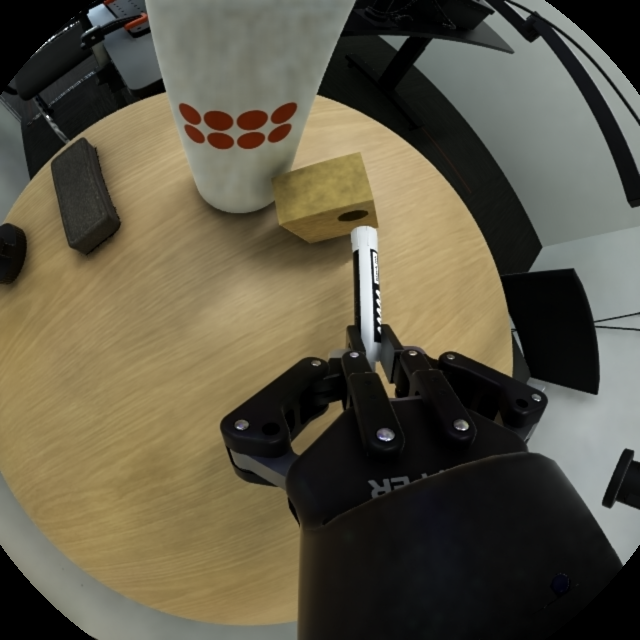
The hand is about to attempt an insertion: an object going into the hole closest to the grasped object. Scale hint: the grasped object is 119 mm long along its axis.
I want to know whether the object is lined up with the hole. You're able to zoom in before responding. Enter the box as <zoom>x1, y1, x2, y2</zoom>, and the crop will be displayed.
<zoom>280, 180, 420, 320</zoom>
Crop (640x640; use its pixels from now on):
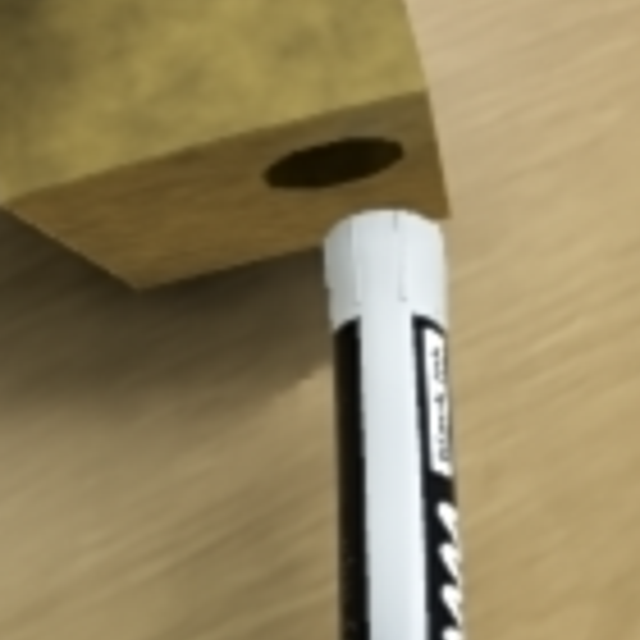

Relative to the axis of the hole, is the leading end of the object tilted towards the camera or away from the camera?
away

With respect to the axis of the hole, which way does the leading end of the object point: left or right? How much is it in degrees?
8 degrees right

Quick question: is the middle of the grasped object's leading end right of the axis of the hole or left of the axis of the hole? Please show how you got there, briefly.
Leading end at [383, 242], hole at [333, 164]
Gap along the axis ≈ 13.1 mm
Pushed straight in, it lands at [366, 166]
Its miss has a component of 31.5 px right
Scale that way ≈ 6.22 px/mm
Offset = 31.5 / 6.22 = 5.1 mm
=> right

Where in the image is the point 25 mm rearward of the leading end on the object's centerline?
[391, 380]

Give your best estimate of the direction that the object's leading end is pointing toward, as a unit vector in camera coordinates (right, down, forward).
[0.02, -0.97, 0.25]
